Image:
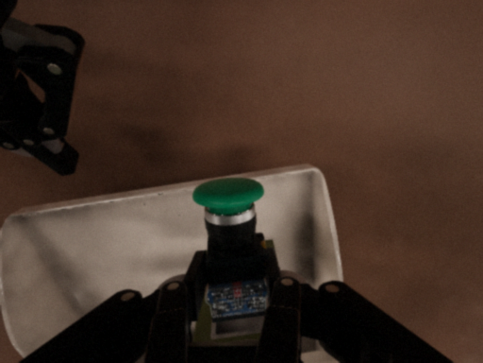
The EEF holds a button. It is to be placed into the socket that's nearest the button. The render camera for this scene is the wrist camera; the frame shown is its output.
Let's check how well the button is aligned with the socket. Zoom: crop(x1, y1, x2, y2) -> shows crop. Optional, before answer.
crop(140, 90, 400, 350)
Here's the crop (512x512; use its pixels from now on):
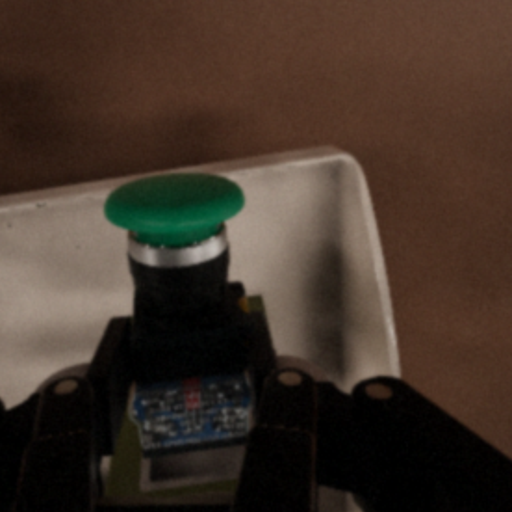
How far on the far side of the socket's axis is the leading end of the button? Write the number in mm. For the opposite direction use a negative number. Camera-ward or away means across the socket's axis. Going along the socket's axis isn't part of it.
-8.2
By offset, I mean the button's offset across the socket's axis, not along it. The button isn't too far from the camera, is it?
No, it isn't.
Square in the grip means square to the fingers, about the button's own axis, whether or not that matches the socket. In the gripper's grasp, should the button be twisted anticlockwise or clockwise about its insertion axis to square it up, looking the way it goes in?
Clockwise
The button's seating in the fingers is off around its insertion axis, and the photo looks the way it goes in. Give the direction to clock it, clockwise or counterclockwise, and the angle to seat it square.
clockwise, 7°
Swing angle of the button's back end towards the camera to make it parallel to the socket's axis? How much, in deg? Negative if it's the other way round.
8
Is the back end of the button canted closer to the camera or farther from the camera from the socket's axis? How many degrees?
farther, 8 degrees
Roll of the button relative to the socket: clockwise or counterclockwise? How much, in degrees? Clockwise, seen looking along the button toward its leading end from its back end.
counterclockwise, 5 degrees
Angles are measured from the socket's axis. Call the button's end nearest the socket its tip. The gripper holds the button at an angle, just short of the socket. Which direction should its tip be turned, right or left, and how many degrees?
Right, 7 degrees
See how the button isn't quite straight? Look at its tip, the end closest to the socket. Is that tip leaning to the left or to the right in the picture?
Left
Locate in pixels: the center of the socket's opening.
[199, 433]
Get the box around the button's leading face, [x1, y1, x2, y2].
[143, 381, 249, 459]
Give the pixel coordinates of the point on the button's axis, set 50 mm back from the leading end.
[180, 277]
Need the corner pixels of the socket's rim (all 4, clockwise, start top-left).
[153, 403], [243, 390], [253, 467], [148, 482]
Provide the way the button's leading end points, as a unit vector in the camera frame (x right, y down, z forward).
[0.07, 0.96, 0.27]
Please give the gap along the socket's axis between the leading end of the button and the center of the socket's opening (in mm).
19.0 mm
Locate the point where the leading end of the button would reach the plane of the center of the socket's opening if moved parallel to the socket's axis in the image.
[201, 454]
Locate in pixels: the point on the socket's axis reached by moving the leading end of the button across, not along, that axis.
[190, 395]
